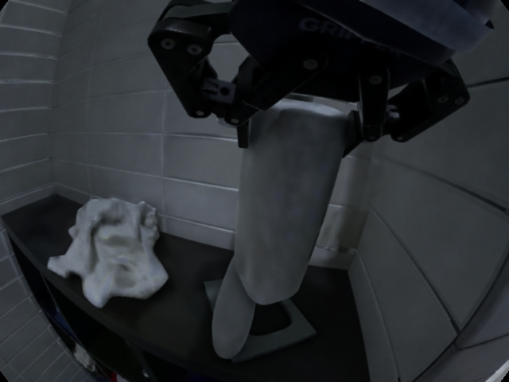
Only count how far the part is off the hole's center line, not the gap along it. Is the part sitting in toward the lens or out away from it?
out
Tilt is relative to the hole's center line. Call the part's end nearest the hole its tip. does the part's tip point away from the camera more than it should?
yes
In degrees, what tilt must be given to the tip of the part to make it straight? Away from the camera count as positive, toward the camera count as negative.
-11°
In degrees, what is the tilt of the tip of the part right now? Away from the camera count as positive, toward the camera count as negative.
+11°
